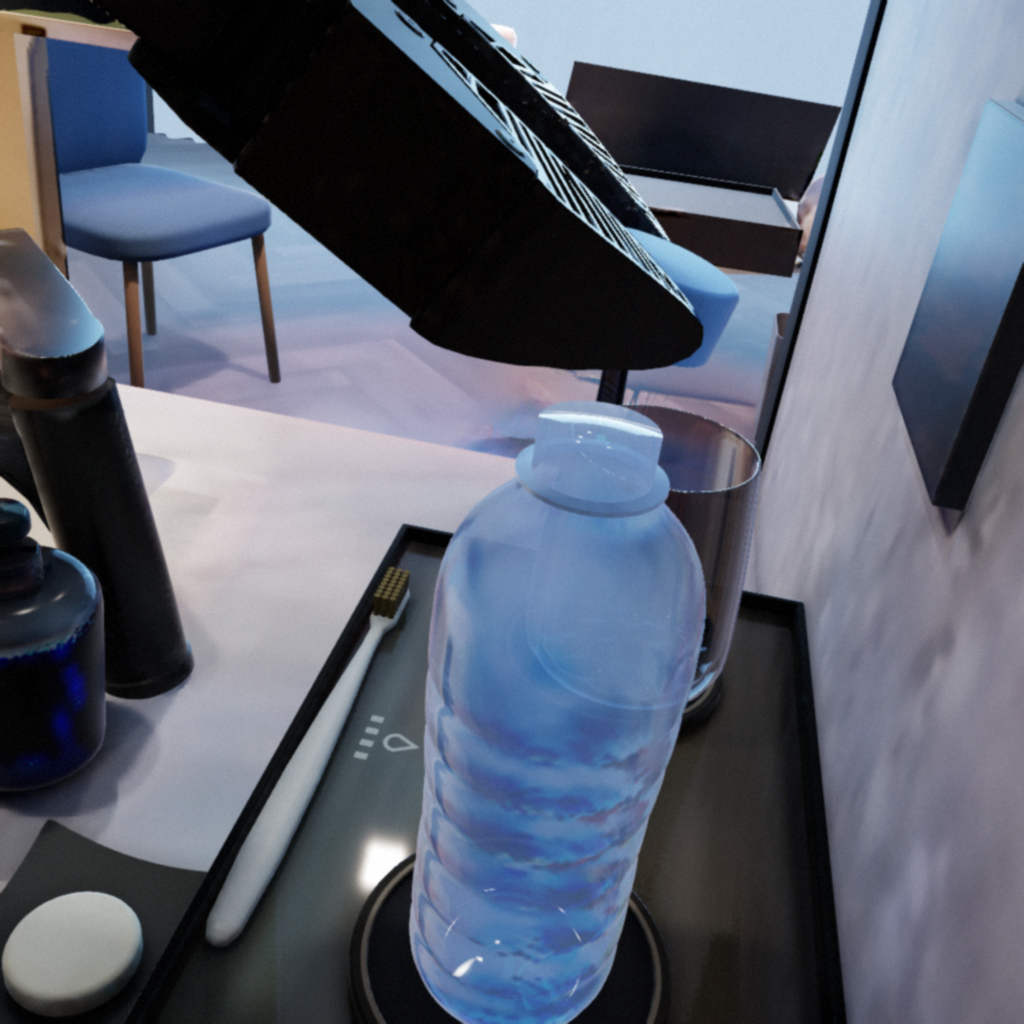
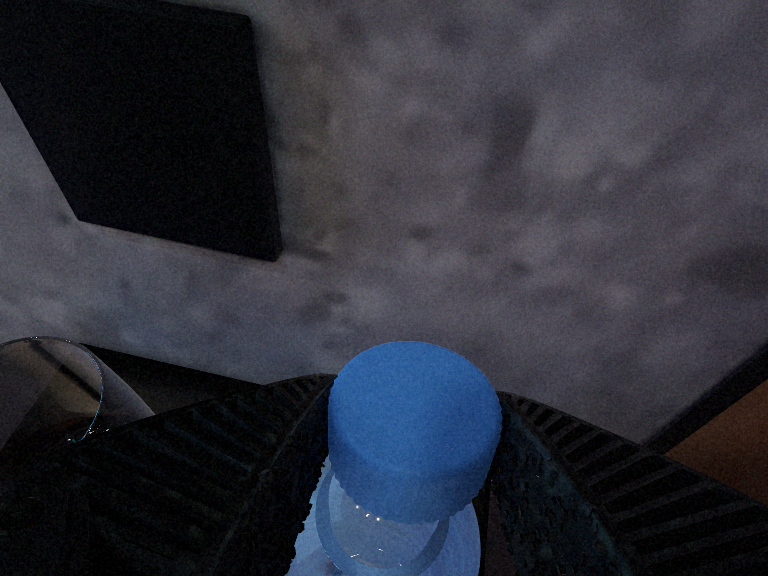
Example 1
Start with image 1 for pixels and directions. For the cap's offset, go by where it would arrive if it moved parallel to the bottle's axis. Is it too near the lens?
Yes
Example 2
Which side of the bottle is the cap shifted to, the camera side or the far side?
The camera side, 2.4 mm.
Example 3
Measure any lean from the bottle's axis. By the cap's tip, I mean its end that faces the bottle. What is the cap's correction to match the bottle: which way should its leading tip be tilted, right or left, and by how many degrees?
Right, 14 degrees
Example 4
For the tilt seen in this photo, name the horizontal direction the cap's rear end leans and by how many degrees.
Right, 14°
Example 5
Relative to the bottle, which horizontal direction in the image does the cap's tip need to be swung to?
Right
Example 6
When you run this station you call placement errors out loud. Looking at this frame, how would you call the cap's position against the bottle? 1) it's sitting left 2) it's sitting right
2
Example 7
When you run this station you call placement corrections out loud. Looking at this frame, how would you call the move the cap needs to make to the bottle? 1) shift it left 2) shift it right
1
